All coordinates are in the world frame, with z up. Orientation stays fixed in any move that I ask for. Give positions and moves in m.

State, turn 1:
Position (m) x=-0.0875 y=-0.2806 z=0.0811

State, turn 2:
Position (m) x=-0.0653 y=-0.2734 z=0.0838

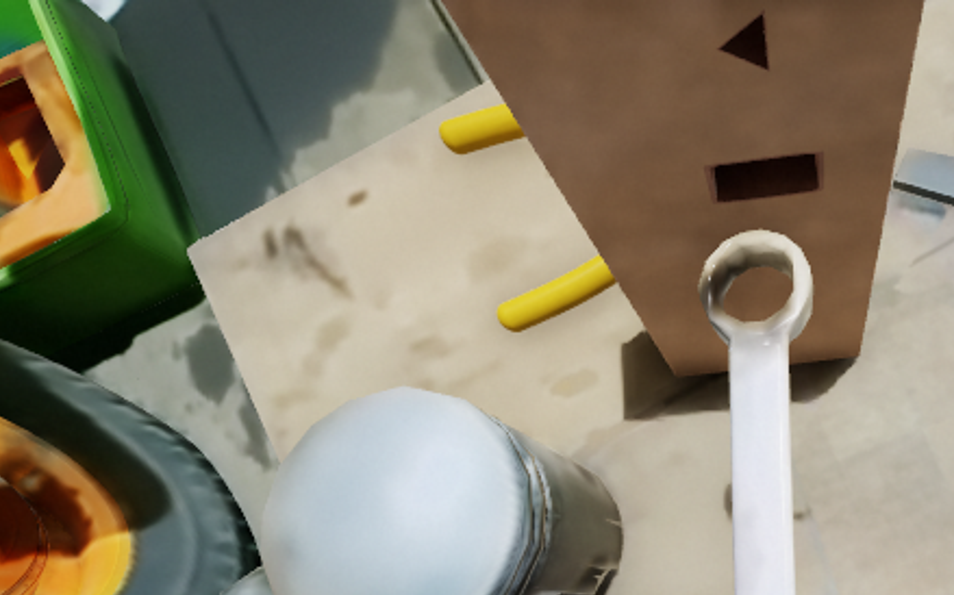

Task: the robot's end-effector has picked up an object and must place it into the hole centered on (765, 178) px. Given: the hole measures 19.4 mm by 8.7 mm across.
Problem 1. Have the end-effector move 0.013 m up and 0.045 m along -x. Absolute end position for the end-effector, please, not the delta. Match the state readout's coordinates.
x=-0.1103 y=-0.2734 z=0.0968
